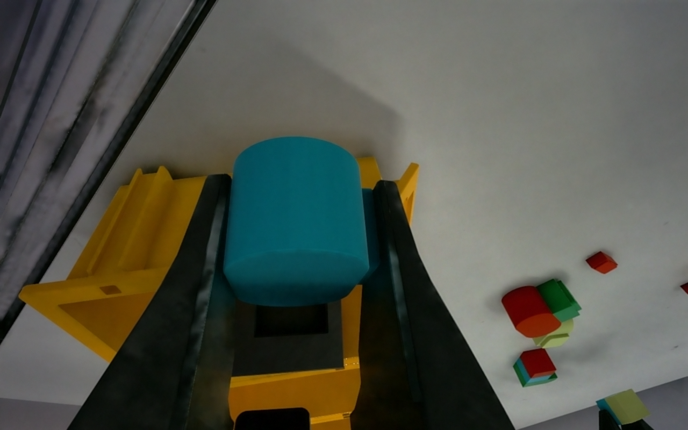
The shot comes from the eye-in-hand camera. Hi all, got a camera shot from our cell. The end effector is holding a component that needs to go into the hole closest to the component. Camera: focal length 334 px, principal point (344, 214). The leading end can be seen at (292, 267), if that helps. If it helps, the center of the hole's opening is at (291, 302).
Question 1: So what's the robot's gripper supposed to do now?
Swing the component's rear end 11° down in the image, pivoting on its leading end. Move the component 13.2 mm down in the image. Then push it straight in.
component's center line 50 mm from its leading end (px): (298, 213)
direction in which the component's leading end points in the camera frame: [-0.17, 0.44, 0.88]
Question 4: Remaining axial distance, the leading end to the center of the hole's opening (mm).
Unclear from nearly end-on: roughly 58 to 79 mm. A side view would help.
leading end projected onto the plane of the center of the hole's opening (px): (290, 279)
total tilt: 11°
